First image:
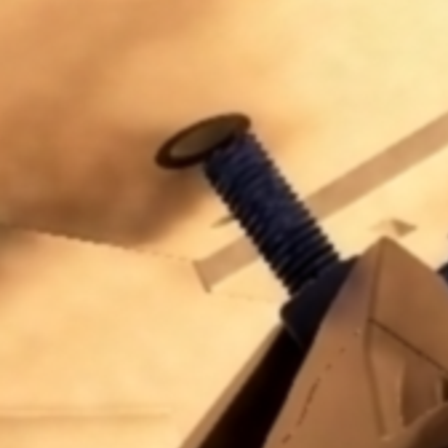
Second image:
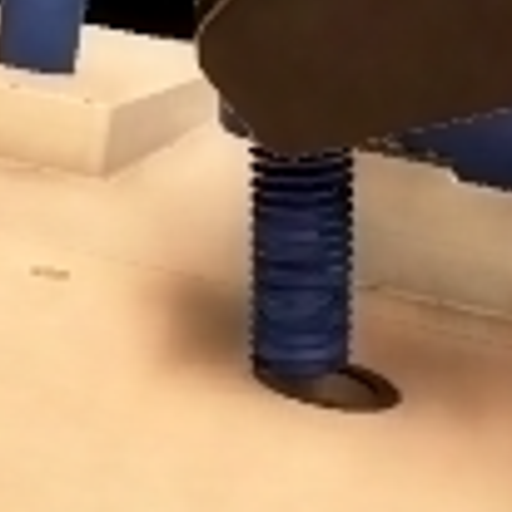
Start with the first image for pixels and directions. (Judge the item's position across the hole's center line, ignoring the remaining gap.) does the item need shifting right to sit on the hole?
no

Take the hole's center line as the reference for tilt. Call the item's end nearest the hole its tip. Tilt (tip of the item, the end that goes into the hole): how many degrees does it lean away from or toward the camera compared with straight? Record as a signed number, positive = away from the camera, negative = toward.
-6°

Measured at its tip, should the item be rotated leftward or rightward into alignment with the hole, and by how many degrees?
Rightward, 10°

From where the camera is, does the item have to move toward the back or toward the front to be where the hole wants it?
front
